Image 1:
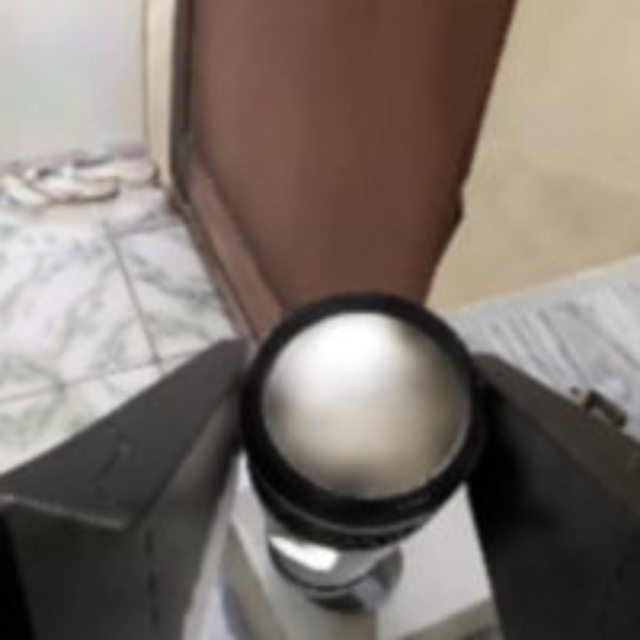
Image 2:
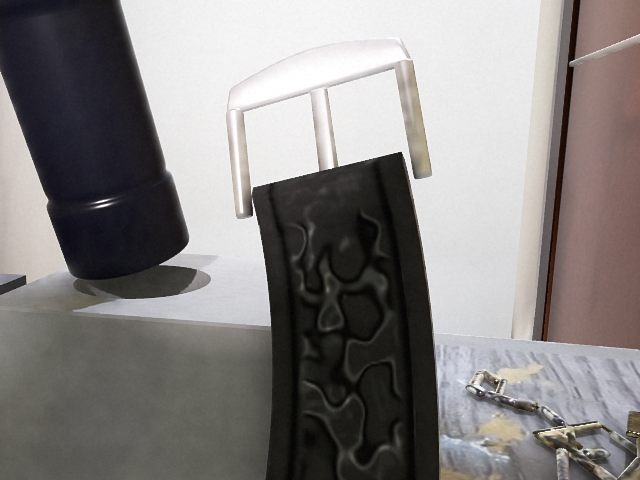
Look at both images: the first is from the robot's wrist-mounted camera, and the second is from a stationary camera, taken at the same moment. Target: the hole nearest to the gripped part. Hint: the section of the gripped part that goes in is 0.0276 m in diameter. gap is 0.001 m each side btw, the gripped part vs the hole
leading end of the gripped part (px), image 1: [323, 544]
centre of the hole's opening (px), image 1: [346, 560]
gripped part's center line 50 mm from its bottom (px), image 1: [336, 499]
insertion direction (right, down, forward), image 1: [-0.12, 0.73, 0.67]
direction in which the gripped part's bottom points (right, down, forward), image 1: [-0.05, 0.53, 0.85]
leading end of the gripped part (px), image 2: [131, 254]
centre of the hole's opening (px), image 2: [144, 280]
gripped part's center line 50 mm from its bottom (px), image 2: [59, 30]
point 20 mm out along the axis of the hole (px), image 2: [141, 191]
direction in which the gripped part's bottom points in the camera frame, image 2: [0.18, 0.91, 0.37]
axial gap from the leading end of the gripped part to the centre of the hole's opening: 4.7 mm
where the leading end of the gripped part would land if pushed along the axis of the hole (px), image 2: [131, 274]
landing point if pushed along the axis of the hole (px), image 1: [320, 551]
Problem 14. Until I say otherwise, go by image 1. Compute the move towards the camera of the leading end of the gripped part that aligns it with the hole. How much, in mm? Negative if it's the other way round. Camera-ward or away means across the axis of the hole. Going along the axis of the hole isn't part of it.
0.1
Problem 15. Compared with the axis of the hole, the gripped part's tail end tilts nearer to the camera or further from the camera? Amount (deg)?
nearer, 16°
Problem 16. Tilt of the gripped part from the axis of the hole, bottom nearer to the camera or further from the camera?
further
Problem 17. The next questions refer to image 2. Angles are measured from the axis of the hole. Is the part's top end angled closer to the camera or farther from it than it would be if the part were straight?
It's angled closer to the camera.
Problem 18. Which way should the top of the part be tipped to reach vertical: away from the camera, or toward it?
away
